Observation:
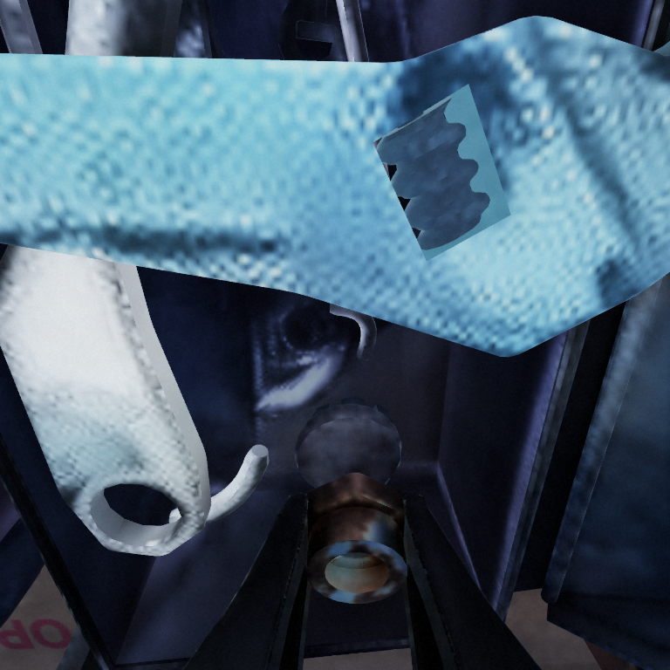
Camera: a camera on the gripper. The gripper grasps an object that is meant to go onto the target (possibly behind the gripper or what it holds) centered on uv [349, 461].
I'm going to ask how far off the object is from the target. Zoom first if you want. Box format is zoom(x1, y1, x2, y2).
zoom(240, 390, 460, 610)
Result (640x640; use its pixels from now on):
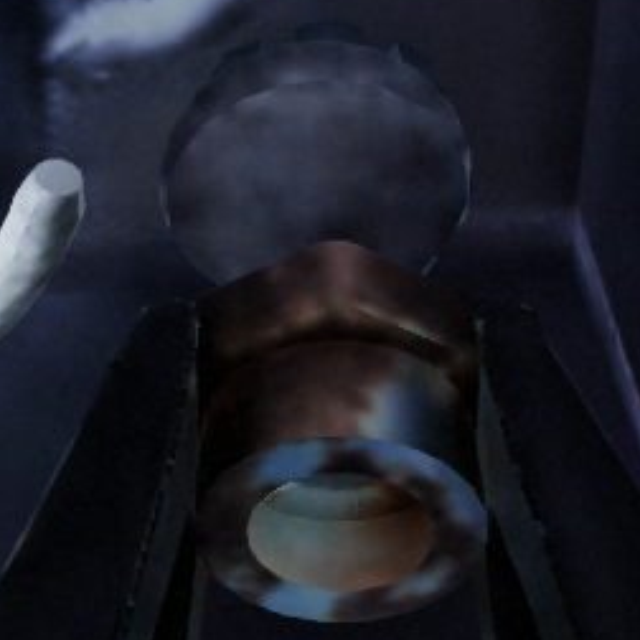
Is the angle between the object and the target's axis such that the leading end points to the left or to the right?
right
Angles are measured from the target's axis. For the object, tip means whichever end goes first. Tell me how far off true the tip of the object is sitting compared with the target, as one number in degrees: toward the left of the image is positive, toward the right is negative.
-4°
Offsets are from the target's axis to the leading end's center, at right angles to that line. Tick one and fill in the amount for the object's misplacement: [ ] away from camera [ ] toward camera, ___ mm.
Away from camera, 2.0 mm
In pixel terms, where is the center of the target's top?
[318, 207]
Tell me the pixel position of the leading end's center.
[334, 351]
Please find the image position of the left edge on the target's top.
[166, 226]
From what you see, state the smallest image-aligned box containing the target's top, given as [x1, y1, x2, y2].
[167, 86, 466, 314]
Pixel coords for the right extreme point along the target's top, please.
[470, 189]
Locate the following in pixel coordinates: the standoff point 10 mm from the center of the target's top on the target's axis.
[327, 288]
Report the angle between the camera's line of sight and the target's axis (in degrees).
44°
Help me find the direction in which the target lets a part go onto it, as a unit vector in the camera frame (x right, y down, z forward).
[-0.05, -0.43, 0.90]
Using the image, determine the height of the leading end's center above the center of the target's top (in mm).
15.2 mm
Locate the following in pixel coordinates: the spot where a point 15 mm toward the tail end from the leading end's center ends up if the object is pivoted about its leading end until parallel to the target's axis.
[354, 520]
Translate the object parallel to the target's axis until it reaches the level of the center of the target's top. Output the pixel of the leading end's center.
[319, 222]
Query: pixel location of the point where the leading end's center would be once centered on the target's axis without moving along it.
[333, 335]
